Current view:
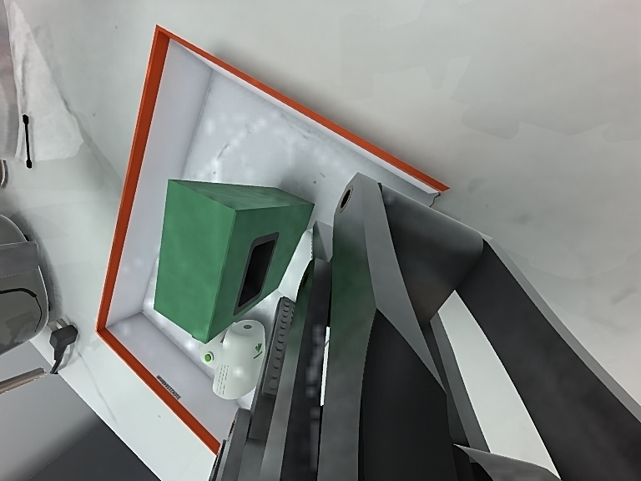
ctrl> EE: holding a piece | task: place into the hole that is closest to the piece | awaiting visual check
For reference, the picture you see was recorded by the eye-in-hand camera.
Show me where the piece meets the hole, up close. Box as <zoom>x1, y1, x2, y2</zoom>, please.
<zoom>180, 110, 430, 360</zoom>
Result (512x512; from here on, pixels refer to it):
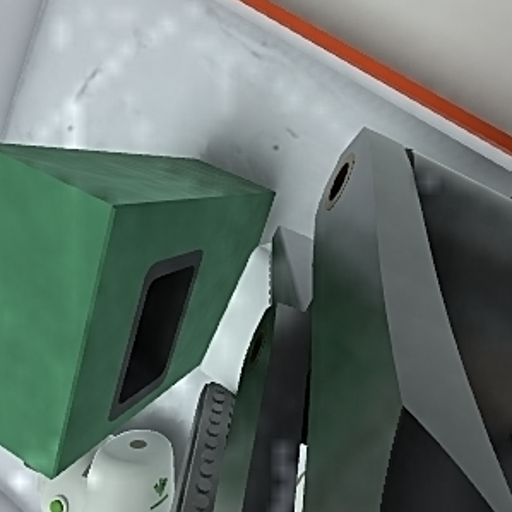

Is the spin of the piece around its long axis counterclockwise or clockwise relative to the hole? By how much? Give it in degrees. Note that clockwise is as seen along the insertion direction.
clockwise, 1°

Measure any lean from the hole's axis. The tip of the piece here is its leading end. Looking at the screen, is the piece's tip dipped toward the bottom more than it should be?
No

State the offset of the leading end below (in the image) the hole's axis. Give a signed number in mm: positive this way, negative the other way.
-19.1

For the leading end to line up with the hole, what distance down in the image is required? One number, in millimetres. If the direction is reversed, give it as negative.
19.1

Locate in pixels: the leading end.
(241, 302)

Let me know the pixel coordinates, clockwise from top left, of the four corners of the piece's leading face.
(253, 245), (284, 236), (232, 346), (195, 372)

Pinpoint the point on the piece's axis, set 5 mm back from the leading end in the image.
(255, 311)

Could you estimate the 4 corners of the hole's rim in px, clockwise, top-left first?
(150, 279), (196, 263), (163, 374), (116, 407)

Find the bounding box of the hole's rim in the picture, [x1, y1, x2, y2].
[116, 263, 196, 407]

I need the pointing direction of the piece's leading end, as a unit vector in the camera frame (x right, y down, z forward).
[-0.84, -0.49, 0.22]

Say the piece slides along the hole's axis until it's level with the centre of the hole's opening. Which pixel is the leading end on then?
(185, 274)
